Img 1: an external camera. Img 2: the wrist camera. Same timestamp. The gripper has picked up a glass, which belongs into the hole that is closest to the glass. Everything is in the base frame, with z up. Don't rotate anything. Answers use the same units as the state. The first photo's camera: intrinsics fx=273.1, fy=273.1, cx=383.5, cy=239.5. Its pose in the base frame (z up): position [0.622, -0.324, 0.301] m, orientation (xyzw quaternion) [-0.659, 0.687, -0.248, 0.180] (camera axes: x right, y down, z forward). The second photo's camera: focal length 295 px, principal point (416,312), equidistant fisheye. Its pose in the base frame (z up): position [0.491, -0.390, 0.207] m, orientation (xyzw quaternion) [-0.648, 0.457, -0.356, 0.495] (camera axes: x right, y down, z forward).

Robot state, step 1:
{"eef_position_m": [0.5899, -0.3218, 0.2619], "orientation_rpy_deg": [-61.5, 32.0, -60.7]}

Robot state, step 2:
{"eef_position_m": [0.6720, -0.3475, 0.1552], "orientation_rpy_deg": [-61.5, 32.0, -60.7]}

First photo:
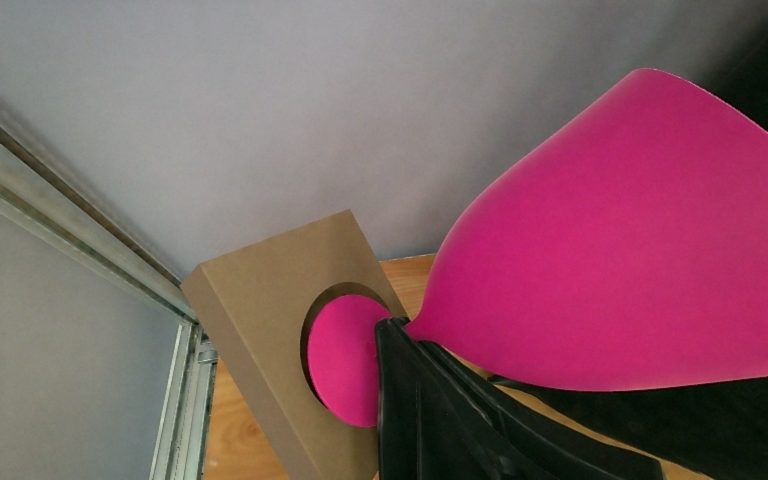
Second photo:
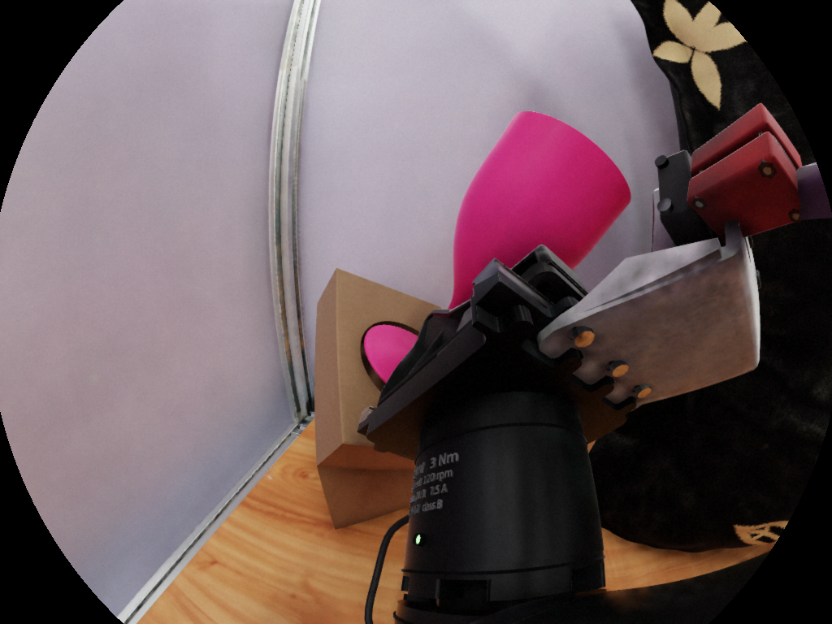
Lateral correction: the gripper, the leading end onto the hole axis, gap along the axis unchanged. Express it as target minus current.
[0.0068, 0.0001, 0.0012]
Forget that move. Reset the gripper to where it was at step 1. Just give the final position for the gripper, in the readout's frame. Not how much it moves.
[0.5899, -0.3218, 0.2619]
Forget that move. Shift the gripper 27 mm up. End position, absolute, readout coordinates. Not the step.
[0.6720, -0.3475, 0.1822]
